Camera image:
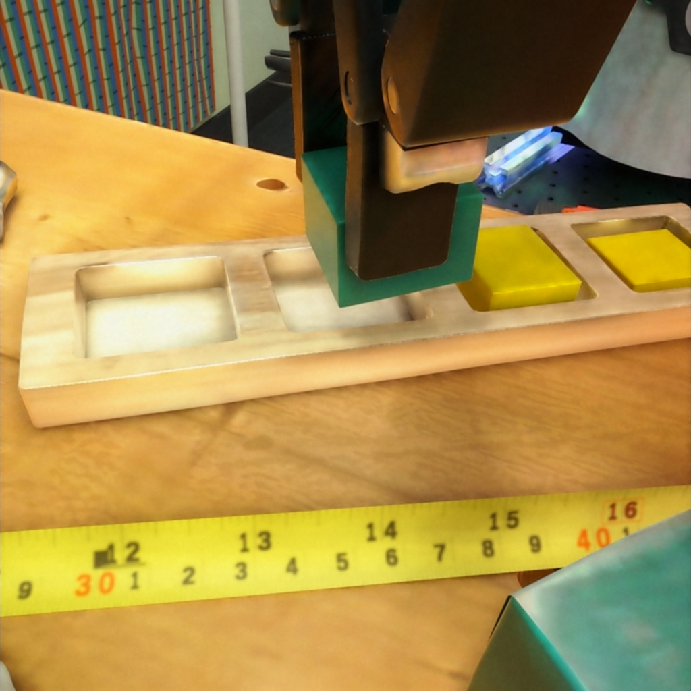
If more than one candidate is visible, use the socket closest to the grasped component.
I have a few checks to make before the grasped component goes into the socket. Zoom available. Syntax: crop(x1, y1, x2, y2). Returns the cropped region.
crop(170, 100, 540, 470)
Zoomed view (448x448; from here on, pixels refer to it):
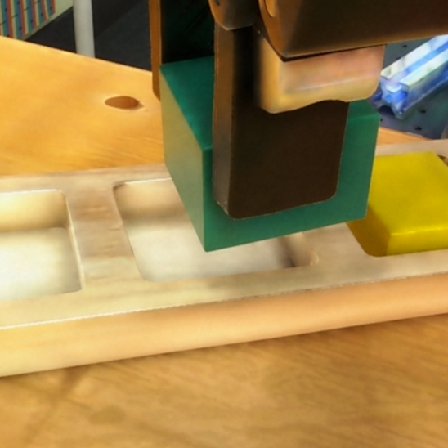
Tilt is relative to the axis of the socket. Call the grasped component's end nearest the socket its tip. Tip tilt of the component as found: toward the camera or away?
As found, the tip is tilted 4.2° away from the camera.
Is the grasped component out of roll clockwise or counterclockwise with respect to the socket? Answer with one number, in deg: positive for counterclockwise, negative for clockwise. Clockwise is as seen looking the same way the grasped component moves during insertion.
1.4
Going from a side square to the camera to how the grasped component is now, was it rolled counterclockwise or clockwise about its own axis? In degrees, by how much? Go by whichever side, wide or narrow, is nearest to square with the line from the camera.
counterclockwise, 20.3°
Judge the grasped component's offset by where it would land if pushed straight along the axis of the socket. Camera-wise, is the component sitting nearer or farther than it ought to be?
nearer
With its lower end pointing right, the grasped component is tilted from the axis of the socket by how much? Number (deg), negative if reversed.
5.1
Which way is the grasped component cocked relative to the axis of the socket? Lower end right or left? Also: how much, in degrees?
right, 5.1°
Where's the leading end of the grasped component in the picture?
(260, 190)
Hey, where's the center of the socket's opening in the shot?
(211, 222)
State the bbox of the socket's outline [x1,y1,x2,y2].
[110, 171, 322, 284]
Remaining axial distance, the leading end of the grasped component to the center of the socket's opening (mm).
14 mm
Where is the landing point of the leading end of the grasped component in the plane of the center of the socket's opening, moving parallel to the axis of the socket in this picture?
(253, 244)
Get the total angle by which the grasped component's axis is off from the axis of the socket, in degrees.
6.6°
